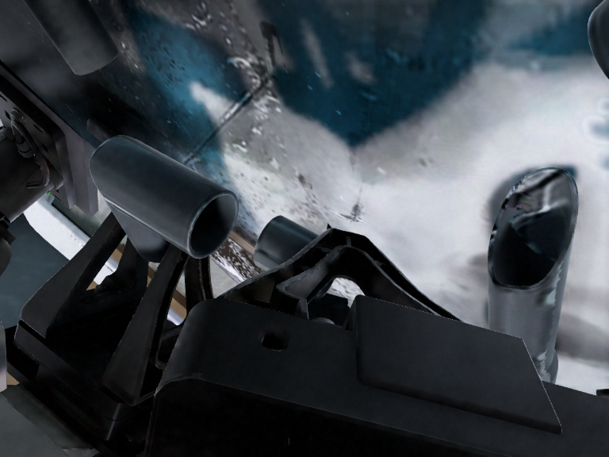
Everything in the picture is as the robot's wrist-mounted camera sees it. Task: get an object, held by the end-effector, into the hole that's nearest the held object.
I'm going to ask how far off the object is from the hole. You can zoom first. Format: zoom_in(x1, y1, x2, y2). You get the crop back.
zoom_in(120, 90, 310, 280)
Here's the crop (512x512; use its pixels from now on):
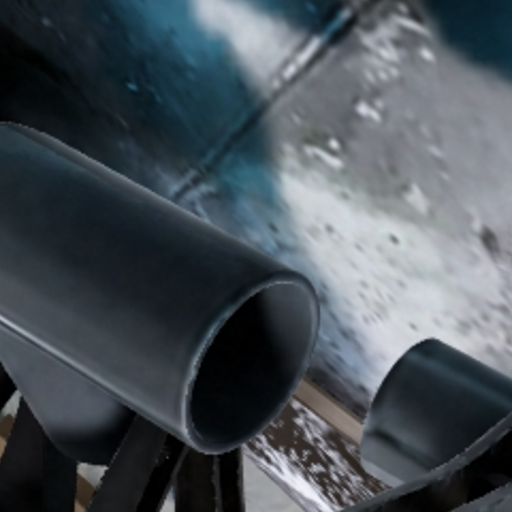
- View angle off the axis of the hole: 60.1°

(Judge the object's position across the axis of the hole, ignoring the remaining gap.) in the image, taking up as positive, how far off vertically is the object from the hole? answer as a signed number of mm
+5.1 mm

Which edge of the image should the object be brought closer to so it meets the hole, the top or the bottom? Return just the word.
bottom
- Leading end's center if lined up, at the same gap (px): (393, 446)
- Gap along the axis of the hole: 23.6 mm
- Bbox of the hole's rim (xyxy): [192, 283, 313, 442]

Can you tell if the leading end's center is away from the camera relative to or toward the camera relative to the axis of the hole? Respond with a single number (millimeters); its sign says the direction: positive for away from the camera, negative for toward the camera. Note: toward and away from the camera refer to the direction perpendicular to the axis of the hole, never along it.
-4.9

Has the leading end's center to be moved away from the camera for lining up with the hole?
Yes
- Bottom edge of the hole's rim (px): (209, 442)
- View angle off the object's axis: 66.3°
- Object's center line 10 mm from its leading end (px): (465, 440)
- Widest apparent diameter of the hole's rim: 178 px
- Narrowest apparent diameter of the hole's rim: 90 px
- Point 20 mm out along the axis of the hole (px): (371, 433)
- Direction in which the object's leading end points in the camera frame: [-0.83, -0.44, 0.35]
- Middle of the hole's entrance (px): (255, 364)
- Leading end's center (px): (400, 404)
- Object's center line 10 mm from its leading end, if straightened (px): (464, 441)

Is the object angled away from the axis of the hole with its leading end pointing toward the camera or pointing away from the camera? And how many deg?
Toward, 0.1°
